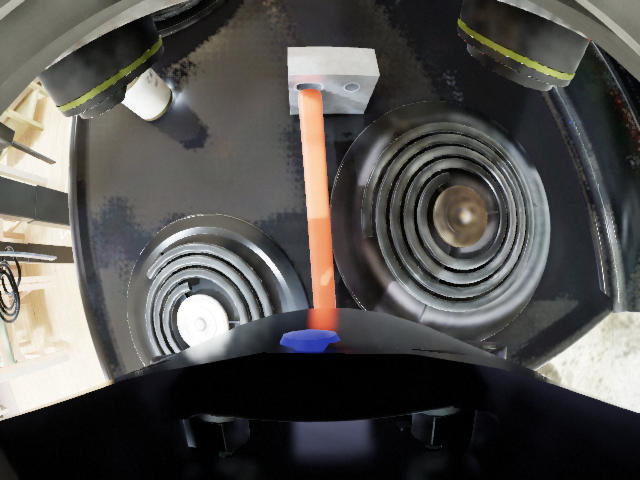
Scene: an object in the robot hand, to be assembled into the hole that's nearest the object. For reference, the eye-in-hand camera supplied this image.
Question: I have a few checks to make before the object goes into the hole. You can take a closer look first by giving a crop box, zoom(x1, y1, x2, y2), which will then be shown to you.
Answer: zoom(240, 70, 340, 170)
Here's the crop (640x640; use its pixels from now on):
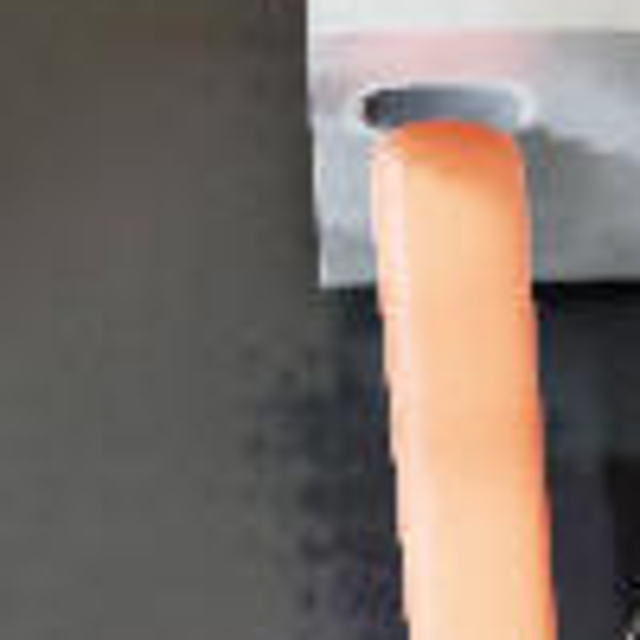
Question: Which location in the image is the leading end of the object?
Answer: [443, 130]
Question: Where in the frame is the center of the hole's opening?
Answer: [441, 110]
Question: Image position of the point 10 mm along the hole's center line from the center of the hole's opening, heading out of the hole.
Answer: [445, 181]
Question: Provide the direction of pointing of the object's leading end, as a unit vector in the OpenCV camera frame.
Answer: [-0.07, -0.99, 0.09]
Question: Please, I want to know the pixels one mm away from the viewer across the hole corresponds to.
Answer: 5.0
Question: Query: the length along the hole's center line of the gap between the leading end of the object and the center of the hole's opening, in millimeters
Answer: 1 mm
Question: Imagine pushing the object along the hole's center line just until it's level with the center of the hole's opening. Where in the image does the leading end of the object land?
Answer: [443, 120]
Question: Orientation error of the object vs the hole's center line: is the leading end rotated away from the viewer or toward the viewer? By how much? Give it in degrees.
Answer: Away, 1°
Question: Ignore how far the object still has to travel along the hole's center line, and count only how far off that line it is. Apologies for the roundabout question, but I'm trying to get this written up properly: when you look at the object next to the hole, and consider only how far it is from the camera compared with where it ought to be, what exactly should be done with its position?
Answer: Move it closer to the camera
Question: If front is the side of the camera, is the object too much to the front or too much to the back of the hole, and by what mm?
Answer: Too much to the back, 2 mm.
